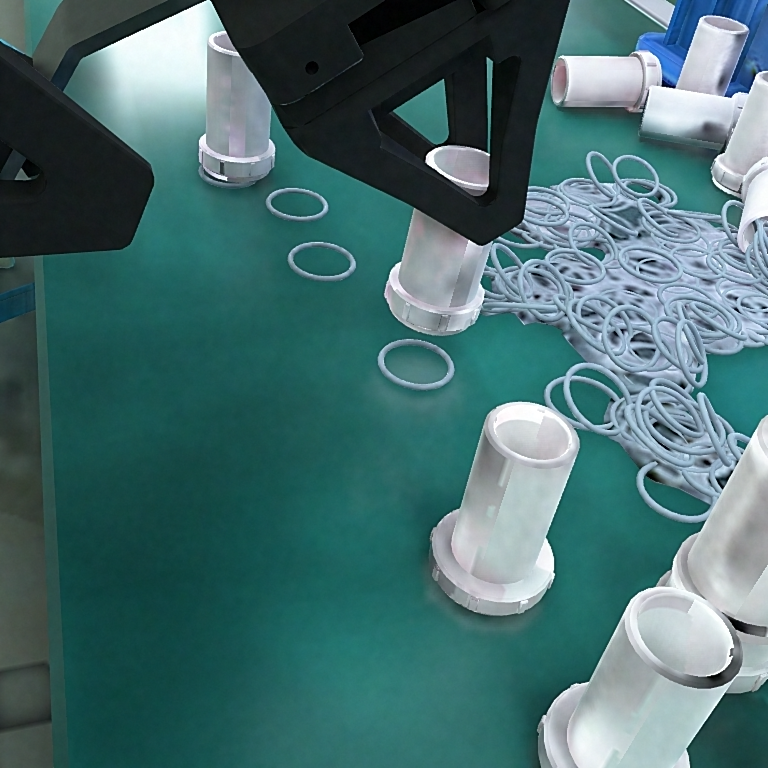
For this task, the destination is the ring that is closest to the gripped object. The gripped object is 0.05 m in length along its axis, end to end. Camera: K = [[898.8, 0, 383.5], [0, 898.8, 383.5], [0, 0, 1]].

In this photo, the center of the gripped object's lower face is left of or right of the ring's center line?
right
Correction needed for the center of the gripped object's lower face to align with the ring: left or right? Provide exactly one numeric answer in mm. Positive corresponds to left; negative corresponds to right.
1
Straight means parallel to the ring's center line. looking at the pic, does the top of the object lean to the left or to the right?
right
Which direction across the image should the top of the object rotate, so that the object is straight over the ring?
Left
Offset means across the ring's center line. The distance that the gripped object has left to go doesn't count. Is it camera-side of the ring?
No.
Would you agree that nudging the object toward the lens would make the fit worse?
No
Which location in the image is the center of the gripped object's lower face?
(430, 310)
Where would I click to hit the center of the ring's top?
(416, 362)
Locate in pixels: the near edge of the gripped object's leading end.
(425, 335)
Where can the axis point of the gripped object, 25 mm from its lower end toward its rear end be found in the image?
(448, 243)
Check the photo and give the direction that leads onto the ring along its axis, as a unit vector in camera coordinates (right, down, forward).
[-0.14, 0.76, 0.63]
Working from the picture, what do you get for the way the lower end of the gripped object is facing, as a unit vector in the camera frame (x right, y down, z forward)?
[-0.19, 0.75, 0.64]
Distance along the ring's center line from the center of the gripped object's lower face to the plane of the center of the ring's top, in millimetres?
12 mm
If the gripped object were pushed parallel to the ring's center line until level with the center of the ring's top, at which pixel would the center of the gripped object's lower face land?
(423, 341)
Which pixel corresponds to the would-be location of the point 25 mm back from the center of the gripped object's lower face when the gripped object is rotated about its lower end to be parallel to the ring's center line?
(444, 242)
